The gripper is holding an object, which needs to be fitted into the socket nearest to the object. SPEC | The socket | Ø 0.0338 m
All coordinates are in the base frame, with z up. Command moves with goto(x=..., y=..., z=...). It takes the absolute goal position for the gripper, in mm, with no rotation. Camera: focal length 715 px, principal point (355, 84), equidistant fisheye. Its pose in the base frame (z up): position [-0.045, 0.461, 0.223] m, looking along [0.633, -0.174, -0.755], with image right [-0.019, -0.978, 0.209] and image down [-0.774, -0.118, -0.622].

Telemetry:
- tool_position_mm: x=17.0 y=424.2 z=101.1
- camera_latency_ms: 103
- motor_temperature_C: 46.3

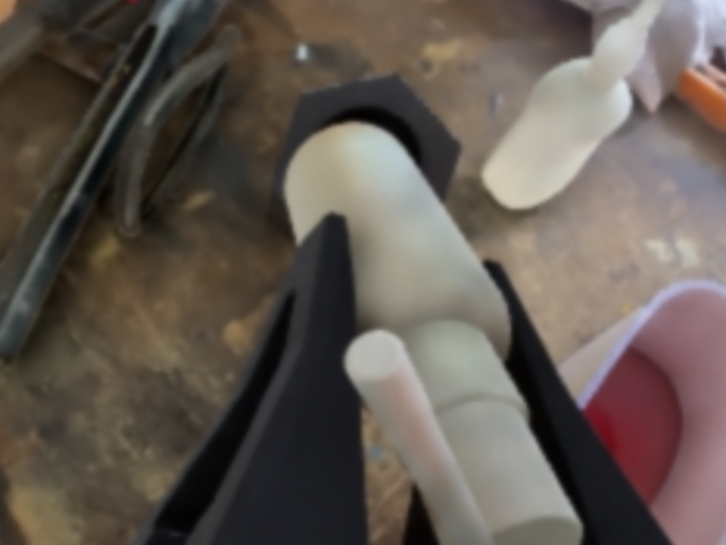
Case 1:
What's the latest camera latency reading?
103 ms
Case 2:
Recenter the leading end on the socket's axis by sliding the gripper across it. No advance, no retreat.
goto(x=18.5, y=418.5, z=103.2)
